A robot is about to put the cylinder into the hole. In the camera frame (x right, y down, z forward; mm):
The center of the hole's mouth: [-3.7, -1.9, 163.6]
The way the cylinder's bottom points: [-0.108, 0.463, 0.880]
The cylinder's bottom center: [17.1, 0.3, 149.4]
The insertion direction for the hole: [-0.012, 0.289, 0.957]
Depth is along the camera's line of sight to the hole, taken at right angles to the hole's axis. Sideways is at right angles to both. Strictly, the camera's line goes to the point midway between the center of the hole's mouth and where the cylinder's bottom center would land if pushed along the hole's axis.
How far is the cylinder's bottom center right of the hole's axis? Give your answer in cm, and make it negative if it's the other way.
2.14
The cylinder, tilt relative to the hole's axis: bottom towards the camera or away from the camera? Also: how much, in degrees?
towards, 11.7 degrees
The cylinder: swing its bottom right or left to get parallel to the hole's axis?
right
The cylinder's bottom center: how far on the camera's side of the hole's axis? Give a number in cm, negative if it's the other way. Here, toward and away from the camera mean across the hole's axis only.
0.23
